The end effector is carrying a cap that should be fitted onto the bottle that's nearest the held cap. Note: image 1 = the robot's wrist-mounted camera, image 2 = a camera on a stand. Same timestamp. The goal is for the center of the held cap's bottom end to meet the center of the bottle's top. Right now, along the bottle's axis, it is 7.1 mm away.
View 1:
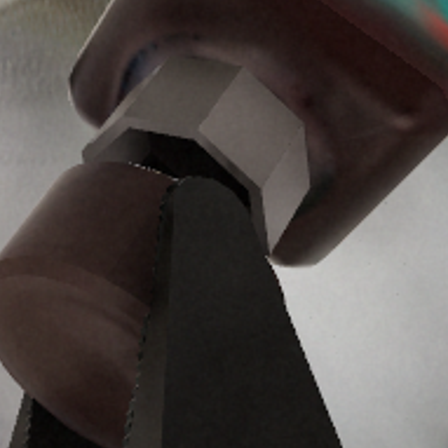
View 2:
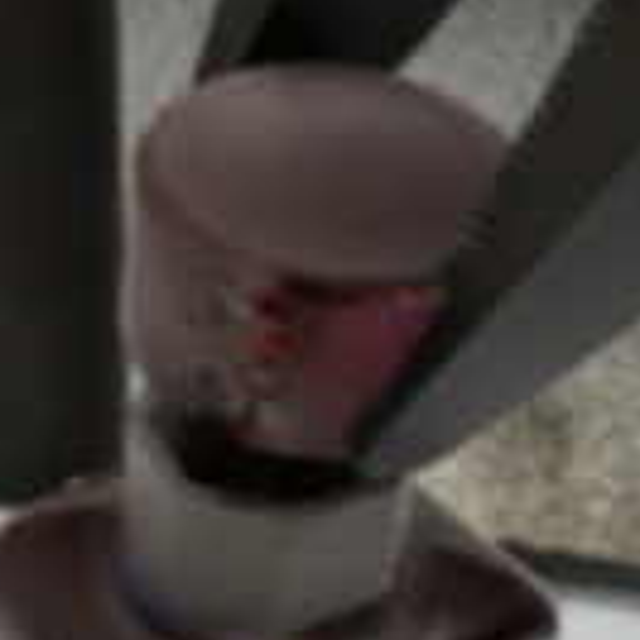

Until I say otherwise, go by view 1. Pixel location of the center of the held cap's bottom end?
[163, 259]
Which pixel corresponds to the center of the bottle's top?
[173, 201]
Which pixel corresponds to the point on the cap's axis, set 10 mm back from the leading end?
[116, 331]
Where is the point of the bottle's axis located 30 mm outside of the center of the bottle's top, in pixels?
[31, 403]
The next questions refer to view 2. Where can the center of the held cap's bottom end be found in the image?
[307, 329]
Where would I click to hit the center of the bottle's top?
[274, 414]
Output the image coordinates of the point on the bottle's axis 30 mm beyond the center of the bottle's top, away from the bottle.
[297, 49]
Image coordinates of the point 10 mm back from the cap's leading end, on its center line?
[327, 219]
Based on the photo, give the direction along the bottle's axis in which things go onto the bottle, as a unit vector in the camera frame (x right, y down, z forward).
[-0.03, 0.80, 0.60]
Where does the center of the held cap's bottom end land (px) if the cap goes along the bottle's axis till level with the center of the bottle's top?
[301, 403]
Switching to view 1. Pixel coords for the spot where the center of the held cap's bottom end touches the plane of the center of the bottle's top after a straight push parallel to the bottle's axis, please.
[192, 216]
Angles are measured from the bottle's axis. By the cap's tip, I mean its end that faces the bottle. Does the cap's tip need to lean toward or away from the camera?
It needs to lean away from the camera.
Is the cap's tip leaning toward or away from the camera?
It's leaning toward the camera.
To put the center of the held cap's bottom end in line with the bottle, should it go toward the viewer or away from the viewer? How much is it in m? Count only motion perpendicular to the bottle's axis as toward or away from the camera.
0.0002 m toward
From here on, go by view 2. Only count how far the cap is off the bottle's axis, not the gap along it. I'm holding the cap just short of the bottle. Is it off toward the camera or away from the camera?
It's off away from the camera.
